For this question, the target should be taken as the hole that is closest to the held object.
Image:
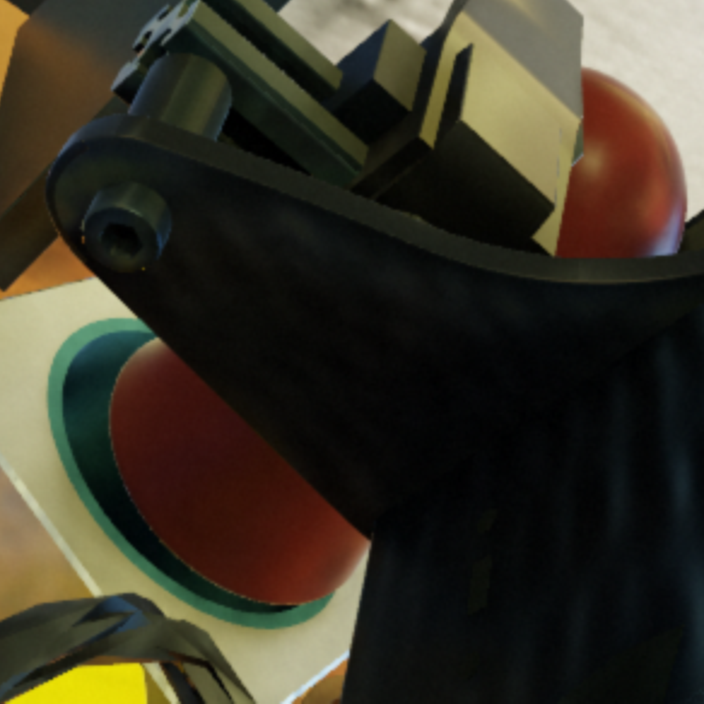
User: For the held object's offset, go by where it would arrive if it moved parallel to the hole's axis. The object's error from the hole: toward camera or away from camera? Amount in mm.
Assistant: Toward camera, 2 mm.
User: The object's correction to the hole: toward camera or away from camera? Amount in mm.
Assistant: Away from camera, 2 mm.
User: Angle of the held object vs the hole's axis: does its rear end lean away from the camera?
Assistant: No
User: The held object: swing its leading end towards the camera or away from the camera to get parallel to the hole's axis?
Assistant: Towards
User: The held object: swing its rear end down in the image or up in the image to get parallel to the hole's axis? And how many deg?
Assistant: 0°
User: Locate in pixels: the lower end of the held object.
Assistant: [241, 467]
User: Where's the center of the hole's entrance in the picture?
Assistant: [204, 466]
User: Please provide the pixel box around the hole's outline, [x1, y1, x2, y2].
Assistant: [61, 330, 331, 613]
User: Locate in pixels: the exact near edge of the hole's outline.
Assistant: [123, 536]
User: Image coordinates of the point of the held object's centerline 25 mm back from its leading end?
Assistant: [366, 358]
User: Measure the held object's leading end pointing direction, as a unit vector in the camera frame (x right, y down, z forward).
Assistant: [-0.68, 0.58, 0.45]
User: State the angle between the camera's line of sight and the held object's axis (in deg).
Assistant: 49
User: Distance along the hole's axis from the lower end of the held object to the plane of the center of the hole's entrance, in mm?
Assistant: 5 mm
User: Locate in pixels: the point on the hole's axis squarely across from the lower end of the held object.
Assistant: [231, 442]
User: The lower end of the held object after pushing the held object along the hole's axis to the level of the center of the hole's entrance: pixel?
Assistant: [214, 490]
